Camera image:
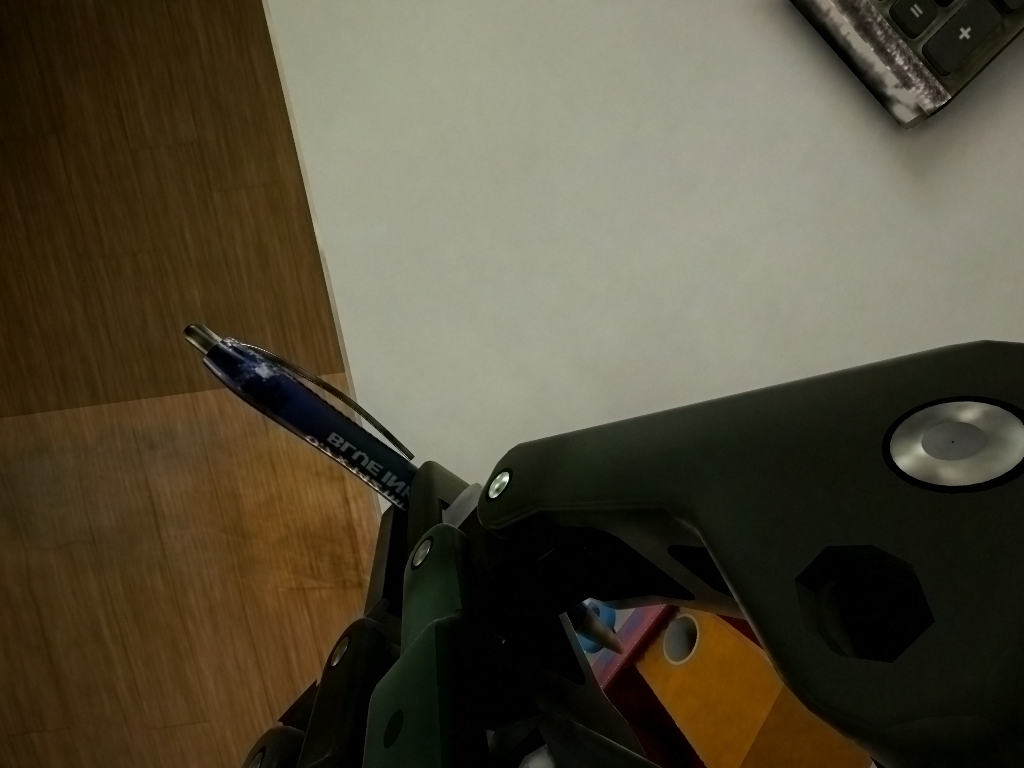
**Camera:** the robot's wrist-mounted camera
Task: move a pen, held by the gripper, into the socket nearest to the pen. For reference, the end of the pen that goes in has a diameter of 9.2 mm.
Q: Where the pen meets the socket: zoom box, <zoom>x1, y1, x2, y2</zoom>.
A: <zoom>510, 568, 710, 768</zoom>
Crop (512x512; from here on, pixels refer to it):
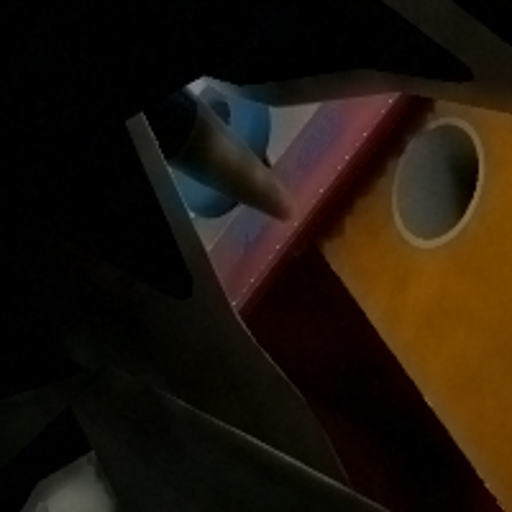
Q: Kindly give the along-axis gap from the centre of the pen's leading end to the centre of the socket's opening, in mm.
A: 17.1 mm
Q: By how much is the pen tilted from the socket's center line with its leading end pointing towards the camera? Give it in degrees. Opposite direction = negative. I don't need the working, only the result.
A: -8
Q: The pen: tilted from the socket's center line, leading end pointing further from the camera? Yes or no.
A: yes
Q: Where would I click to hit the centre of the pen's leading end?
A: (289, 211)
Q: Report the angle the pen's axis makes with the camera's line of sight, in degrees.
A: 50°
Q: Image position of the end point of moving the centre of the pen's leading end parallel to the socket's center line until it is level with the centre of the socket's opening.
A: (407, 290)
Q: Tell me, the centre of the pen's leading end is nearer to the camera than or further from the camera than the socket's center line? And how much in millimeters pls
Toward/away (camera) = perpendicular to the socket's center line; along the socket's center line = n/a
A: nearer, 2.8 mm
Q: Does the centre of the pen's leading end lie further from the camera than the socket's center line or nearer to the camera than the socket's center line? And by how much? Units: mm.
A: nearer, 2.8 mm
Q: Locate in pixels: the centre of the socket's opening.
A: (436, 180)
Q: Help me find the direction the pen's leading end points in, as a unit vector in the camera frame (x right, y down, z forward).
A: [0.75, 0.64, 0.18]
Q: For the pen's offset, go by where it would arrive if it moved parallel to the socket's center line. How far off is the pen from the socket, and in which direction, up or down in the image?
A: 12.1 mm down
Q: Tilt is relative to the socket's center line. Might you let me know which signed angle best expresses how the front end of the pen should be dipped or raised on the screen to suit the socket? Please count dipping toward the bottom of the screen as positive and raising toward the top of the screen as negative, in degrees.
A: -3°
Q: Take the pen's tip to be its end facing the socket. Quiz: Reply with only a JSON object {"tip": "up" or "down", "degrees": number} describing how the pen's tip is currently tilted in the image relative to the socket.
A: {"tip": "down", "degrees": 3}
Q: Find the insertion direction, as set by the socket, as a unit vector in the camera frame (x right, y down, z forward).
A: [0.81, 0.58, 0.06]
